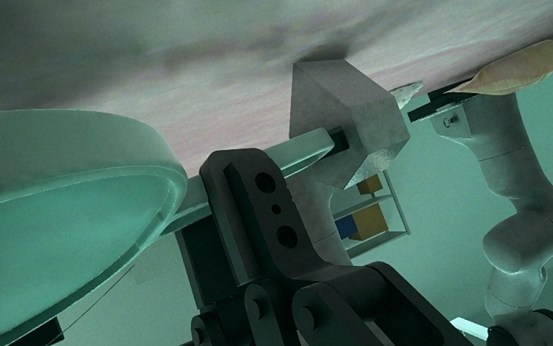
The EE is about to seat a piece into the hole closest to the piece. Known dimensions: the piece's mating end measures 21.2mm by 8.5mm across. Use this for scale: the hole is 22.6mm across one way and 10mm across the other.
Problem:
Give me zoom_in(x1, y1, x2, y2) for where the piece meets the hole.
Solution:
zoom_in(260, 90, 390, 220)
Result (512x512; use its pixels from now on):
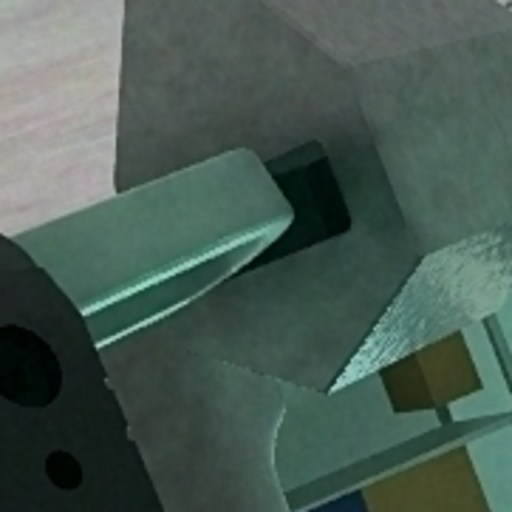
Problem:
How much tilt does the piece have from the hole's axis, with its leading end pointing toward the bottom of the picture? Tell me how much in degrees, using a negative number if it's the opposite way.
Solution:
-4
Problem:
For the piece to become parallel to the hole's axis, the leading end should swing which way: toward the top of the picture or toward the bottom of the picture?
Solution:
down
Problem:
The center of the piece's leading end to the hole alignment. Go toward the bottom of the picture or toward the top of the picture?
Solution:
down
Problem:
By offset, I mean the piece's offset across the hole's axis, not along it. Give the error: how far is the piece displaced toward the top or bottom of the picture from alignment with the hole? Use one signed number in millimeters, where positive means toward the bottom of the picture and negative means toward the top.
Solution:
-0.7 mm
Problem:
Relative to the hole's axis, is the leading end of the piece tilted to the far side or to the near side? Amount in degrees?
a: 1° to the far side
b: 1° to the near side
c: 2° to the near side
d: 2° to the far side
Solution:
c
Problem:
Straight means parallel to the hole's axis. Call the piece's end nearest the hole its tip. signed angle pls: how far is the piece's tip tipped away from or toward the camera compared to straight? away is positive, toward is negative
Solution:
-2°
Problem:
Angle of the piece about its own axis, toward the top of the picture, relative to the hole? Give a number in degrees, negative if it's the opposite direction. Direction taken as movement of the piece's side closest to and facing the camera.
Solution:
13
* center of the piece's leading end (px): (246, 213)
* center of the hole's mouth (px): (255, 218)
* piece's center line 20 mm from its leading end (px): (125, 267)
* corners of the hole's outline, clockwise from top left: (164, 208), (319, 136), (355, 228), (196, 292)
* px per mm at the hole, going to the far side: 7.5
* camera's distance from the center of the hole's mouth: 17.2 cm
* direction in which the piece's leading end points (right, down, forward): [0.67, -0.31, 0.68]
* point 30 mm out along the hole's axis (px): (67, 280)
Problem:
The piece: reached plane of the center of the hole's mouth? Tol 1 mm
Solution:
yes
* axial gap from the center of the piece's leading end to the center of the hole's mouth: 0.8 mm
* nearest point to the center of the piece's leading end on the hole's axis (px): (251, 219)
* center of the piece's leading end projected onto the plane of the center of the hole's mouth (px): (251, 212)
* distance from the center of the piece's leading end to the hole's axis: 0.8 mm
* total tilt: 4°
